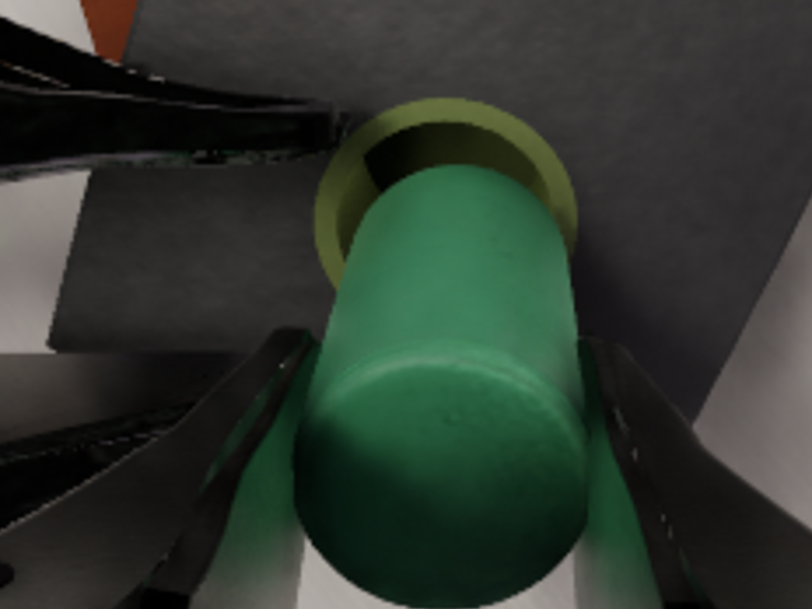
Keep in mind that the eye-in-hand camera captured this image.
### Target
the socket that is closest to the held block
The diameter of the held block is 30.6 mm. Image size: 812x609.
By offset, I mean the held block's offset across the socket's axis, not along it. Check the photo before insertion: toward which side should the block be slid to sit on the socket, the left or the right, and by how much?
The left, 2 mm
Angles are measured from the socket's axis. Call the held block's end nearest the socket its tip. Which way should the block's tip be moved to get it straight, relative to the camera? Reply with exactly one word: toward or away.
toward
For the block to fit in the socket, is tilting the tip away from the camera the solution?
No
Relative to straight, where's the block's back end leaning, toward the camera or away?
It's leaning toward the camera.
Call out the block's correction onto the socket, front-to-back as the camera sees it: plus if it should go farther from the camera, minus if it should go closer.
-4 mm
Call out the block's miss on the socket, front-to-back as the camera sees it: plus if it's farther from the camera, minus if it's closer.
+4 mm
